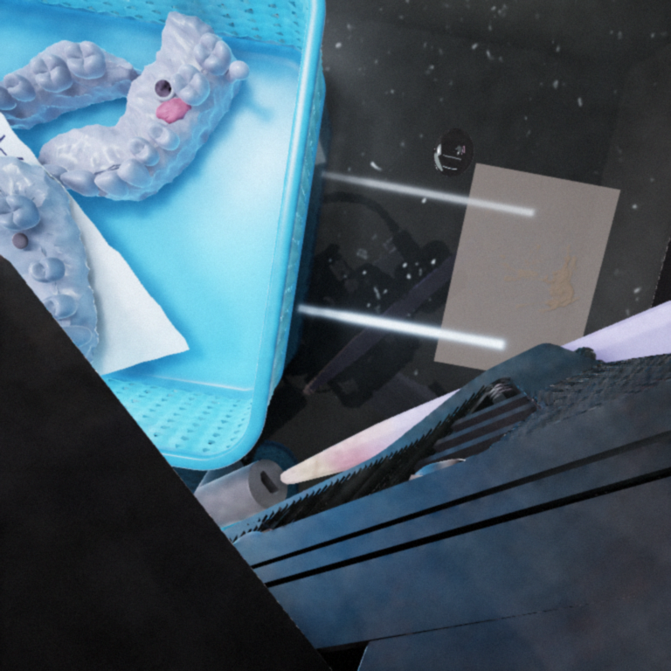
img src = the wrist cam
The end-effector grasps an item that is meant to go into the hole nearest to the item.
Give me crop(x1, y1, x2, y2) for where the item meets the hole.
crop(220, 410, 360, 550)
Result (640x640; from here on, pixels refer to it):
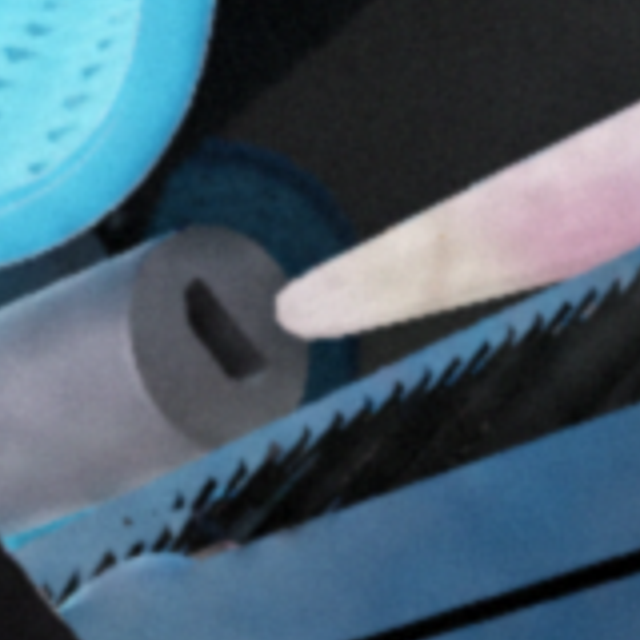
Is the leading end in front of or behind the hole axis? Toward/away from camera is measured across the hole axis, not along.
Behind
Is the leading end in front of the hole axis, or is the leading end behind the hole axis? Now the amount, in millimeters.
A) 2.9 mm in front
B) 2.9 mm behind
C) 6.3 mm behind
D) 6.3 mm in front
B
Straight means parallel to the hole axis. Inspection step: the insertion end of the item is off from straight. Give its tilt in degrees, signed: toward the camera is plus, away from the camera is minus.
-2°
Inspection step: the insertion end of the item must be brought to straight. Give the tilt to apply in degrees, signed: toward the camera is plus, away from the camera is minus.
2°
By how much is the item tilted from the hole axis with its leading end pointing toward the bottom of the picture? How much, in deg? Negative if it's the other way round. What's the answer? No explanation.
-1
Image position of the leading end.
(284, 321)
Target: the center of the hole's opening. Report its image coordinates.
(221, 336)
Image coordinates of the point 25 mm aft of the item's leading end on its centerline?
(557, 216)
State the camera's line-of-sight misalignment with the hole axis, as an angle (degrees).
41°
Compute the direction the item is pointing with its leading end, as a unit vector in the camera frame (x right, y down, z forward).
[-0.68, 0.41, 0.61]
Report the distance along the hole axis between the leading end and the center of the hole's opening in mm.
2.7 mm
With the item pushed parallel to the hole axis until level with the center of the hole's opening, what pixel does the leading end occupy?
(257, 331)
